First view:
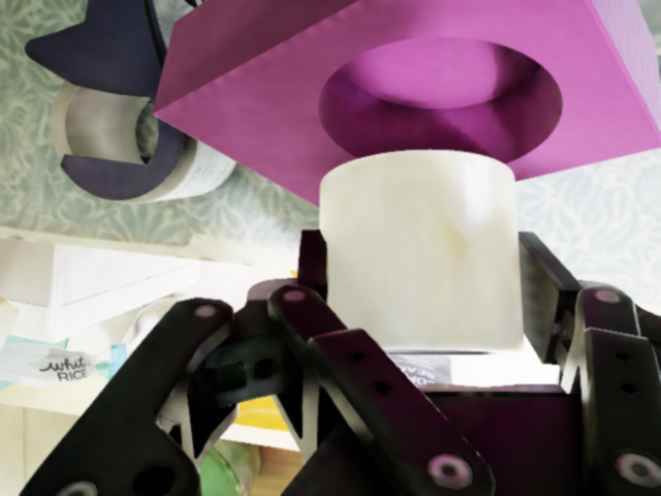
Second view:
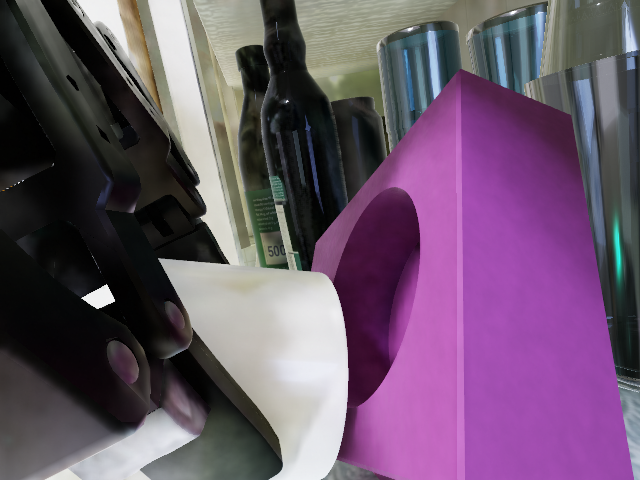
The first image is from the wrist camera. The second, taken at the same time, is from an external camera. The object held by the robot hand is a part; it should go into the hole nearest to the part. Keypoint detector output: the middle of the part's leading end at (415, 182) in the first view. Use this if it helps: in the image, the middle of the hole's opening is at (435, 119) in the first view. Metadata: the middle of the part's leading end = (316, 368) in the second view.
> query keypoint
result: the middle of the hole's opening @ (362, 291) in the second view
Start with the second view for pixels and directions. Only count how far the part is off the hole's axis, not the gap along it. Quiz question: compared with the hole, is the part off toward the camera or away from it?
Away from it

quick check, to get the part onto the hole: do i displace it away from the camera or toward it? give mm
toward the camera, 13.5 mm

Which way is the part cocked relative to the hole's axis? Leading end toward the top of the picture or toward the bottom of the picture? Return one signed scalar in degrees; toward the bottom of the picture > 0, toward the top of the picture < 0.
-10

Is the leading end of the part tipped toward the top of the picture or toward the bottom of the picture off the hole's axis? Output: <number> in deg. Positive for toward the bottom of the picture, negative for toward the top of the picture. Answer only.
-10

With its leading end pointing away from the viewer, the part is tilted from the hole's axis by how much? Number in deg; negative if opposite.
1

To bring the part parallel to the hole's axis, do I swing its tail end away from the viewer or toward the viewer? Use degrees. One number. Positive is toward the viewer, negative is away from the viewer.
-1

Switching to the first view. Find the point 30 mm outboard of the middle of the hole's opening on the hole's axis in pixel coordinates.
(430, 226)

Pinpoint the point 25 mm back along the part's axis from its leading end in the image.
(416, 264)

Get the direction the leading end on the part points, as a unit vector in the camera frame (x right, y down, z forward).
[0.01, -0.98, 0.21]

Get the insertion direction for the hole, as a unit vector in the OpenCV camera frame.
[0.10, -0.93, 0.34]

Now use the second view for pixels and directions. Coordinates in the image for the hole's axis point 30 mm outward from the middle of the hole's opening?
(258, 264)

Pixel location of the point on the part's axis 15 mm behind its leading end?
(266, 367)

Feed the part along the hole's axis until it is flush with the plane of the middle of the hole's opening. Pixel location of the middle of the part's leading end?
(330, 371)

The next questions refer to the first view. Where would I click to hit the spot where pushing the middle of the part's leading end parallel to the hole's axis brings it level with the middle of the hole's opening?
(415, 169)

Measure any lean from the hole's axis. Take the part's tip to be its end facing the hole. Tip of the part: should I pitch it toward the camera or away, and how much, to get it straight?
Away, 9°

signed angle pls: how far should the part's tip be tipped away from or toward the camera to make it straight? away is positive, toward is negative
+9°
